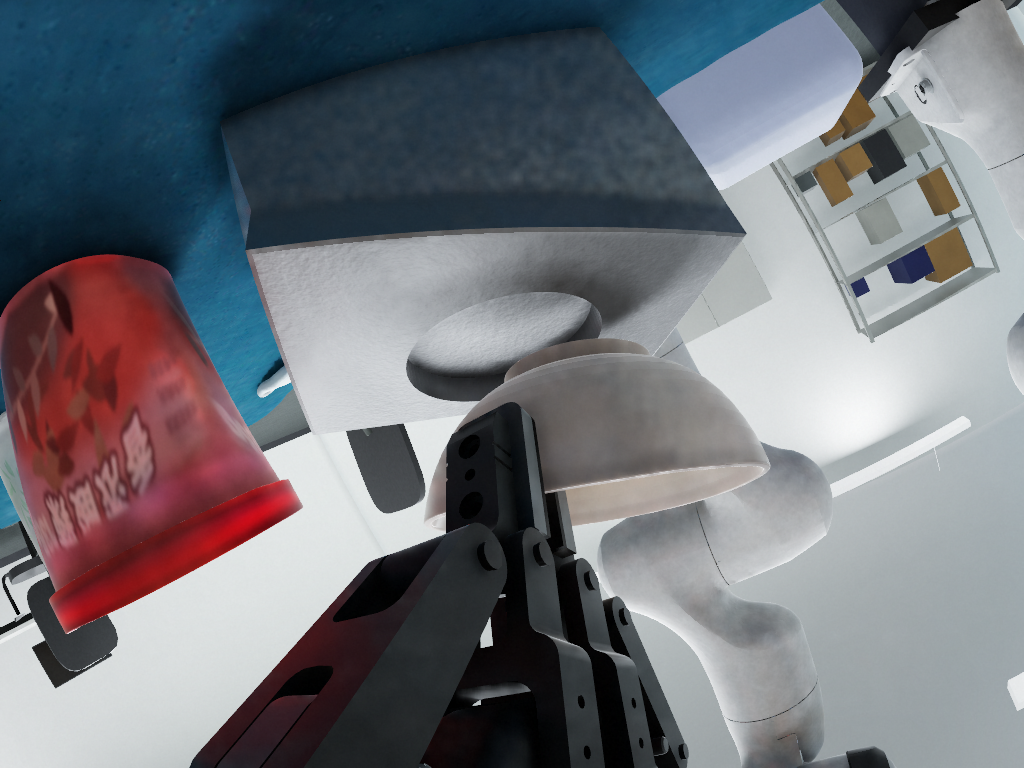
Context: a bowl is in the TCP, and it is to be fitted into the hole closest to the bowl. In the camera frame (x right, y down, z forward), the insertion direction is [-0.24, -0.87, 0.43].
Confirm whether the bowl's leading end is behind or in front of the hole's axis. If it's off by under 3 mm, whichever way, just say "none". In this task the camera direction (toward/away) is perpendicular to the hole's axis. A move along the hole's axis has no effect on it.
none

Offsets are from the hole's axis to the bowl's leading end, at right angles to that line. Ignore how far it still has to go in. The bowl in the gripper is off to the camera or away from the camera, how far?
To the camera, 1.5 mm.

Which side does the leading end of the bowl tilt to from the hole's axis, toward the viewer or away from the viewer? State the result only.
toward

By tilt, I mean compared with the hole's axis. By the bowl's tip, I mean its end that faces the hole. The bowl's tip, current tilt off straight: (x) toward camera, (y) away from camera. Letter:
x

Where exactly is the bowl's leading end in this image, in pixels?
(577, 371)

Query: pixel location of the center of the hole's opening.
(506, 354)

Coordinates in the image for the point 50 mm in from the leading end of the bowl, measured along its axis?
(598, 502)

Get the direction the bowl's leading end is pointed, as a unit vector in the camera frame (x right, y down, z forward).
[-0.11, -0.92, 0.37]

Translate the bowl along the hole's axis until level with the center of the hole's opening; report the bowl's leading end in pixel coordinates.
(564, 333)

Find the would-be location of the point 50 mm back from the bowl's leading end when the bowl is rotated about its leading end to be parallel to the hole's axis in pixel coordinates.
(619, 496)
